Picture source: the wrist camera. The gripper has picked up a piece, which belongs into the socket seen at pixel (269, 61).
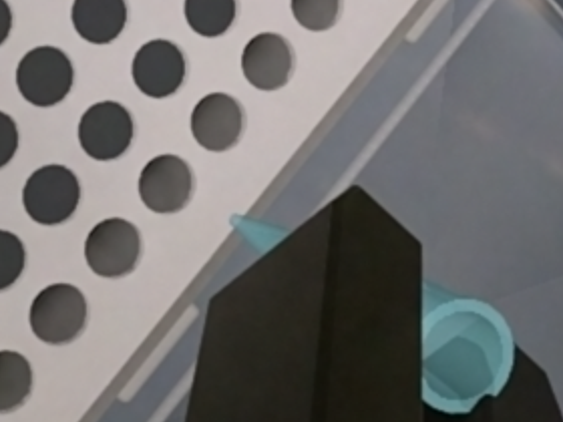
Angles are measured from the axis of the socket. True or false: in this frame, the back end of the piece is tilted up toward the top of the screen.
False

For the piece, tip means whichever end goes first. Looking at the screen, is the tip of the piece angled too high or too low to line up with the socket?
Too high

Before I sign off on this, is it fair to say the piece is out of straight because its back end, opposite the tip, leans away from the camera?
No

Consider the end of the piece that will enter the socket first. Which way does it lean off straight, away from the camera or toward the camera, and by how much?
Away from the camera, 3°

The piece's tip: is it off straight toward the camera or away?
Away, by 3°.

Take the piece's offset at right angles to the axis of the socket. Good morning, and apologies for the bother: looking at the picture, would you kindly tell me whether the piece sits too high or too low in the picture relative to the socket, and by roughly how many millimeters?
Too low, by 20 mm

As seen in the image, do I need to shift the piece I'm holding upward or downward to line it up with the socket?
upward

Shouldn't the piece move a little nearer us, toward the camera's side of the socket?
No
